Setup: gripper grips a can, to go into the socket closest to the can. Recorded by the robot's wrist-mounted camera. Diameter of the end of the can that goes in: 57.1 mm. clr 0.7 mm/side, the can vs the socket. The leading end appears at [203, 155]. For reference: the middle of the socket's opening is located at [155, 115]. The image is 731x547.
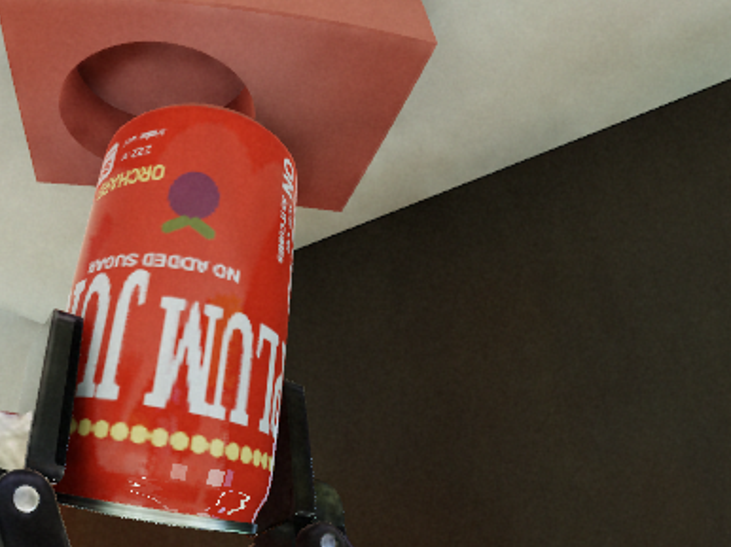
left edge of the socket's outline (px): [59, 110]
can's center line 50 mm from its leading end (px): [179, 308]
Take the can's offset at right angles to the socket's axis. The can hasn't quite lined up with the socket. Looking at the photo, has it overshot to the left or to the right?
It has overshot to the right.
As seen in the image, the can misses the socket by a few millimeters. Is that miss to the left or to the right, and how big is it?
To the right, 15 mm
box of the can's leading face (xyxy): [123, 100, 284, 200]
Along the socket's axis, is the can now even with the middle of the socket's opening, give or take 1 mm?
no
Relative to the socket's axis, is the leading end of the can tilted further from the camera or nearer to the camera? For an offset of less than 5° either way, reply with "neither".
neither
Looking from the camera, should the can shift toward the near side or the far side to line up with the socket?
Near side
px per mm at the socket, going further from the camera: 2.2
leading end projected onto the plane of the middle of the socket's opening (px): [204, 138]
